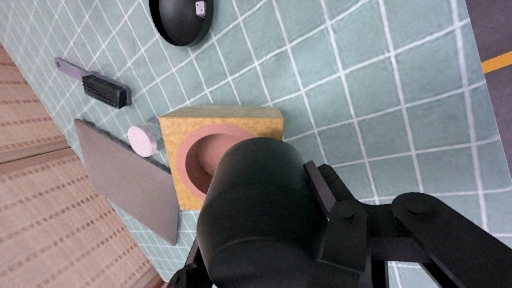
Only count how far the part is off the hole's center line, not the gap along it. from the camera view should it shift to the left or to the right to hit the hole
to the left

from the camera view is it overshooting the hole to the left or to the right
to the right

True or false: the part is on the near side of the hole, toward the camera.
True

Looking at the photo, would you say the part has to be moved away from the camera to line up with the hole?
Yes
